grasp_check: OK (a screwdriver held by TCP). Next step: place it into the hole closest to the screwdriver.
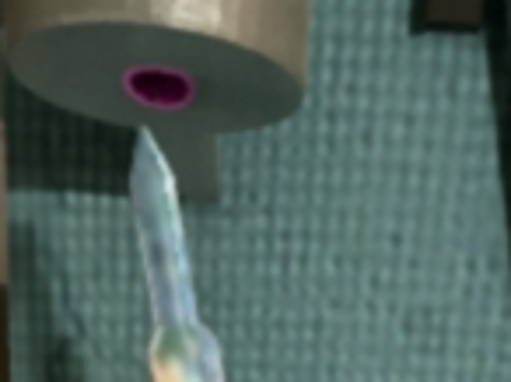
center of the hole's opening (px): (160, 88)
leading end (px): (140, 127)
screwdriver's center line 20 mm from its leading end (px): (187, 324)
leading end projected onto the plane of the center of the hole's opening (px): (140, 79)
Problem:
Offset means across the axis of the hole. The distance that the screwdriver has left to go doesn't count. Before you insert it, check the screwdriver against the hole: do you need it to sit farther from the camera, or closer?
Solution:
Farther
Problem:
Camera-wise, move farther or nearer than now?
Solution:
Farther
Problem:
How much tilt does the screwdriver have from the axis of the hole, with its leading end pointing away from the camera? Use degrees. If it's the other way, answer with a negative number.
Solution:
-6
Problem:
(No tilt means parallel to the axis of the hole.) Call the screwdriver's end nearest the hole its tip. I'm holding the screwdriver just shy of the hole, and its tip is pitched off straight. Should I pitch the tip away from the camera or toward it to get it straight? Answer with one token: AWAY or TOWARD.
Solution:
AWAY
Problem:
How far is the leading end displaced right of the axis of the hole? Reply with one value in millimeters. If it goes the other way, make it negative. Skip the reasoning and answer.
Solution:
-2.0
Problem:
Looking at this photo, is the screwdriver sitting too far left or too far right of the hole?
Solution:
It's sitting too far left.
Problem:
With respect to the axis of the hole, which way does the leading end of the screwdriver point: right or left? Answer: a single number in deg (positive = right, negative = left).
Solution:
-16
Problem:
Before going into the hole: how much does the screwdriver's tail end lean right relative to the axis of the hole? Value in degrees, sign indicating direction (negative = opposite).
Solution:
16
